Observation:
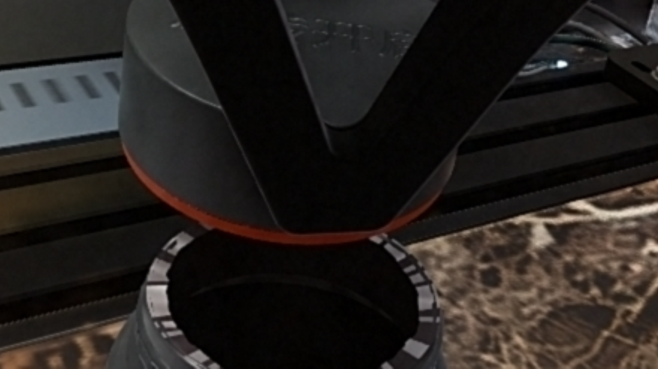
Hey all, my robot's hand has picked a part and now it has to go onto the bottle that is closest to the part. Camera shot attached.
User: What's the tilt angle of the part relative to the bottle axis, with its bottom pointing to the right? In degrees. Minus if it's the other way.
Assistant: -1
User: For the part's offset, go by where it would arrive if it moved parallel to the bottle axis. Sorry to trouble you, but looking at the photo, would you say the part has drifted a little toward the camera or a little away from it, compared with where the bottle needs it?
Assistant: away
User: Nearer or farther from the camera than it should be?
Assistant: farther
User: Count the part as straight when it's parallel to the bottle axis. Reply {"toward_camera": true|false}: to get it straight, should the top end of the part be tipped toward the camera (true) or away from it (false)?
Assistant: {"toward_camera": false}
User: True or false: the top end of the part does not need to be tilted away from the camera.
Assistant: False
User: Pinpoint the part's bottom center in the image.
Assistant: (289, 137)
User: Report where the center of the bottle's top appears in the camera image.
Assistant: (296, 289)
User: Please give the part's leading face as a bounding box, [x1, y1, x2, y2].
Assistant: [121, 52, 448, 246]
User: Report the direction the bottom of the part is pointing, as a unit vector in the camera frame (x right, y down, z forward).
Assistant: [-0.20, 0.85, 0.48]
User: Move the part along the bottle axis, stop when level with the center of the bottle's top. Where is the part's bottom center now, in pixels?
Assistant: (276, 228)
